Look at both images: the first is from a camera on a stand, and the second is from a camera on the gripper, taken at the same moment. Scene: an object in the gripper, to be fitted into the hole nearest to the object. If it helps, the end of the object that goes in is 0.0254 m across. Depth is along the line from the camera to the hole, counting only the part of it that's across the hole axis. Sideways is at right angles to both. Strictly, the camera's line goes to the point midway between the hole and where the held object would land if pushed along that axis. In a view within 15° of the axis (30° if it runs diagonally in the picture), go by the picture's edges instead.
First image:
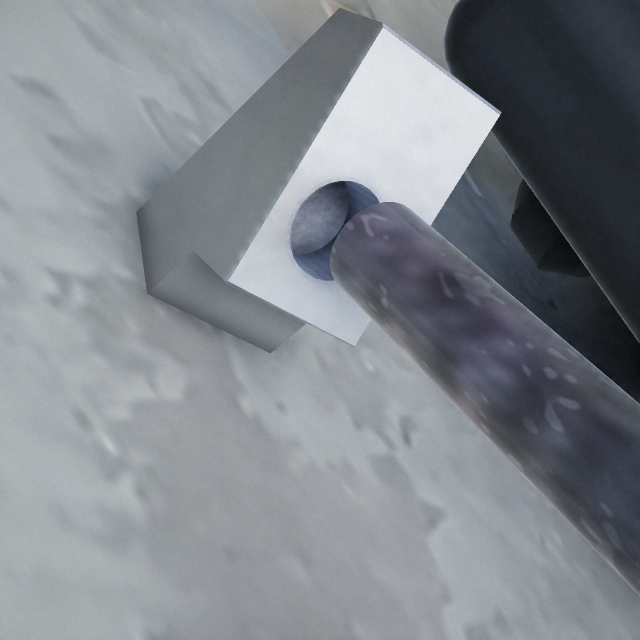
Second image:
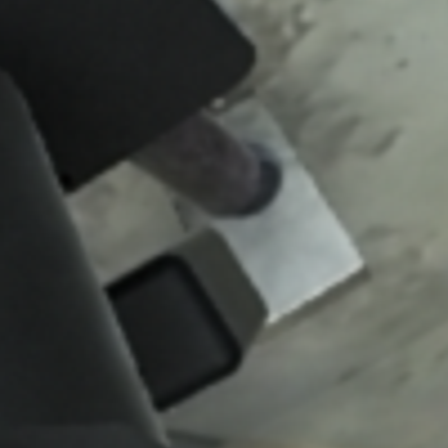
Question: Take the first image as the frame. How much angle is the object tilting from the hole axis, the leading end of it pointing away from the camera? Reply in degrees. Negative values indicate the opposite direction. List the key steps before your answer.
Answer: If it were straight, the object would be seen about 35° from end-on
It's seen about 43° from end-on
Its tail end leans 43 - 35 = 8° away from the camera, so its leading end points towards the camera
Answer: -8
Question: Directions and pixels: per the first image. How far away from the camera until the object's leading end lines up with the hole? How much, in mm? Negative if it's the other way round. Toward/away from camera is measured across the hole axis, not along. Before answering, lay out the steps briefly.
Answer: The first image: leading end at [374, 247], hole at [337, 231]
The second image: leading end at [224, 181], hole at [241, 178]
Let g be the gap along the axis, d the offset away from the first image's camera, and s the offset downward in the first image
s ≈ -1.9 mm
In the first image it looks 9.5 mm out along the axis: 0.54 g + 0.84 d + 0.01 s = 9.5
In the second image it looks -4.7 mm across the axis (right is positive): -0.99 d + 0.11 s = -4.7
Solving: g = 10.6 mm, d = 4.5 mm
Answer: -4.5
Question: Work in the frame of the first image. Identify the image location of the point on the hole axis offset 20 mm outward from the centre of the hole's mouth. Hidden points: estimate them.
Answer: [375, 258]
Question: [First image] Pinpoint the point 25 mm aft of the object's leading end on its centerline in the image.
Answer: [429, 299]
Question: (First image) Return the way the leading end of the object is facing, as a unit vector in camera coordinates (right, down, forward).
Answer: [-0.46, -0.52, 0.72]
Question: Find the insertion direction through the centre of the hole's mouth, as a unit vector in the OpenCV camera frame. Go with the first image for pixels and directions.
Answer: [-0.43, -0.38, 0.82]
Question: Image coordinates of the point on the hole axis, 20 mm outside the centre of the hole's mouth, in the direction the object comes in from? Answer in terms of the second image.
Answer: [229, 160]
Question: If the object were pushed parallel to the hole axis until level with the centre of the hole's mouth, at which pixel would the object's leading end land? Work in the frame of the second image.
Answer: [231, 190]
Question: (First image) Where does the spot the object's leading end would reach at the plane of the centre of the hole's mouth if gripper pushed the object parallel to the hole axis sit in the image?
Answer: [354, 233]
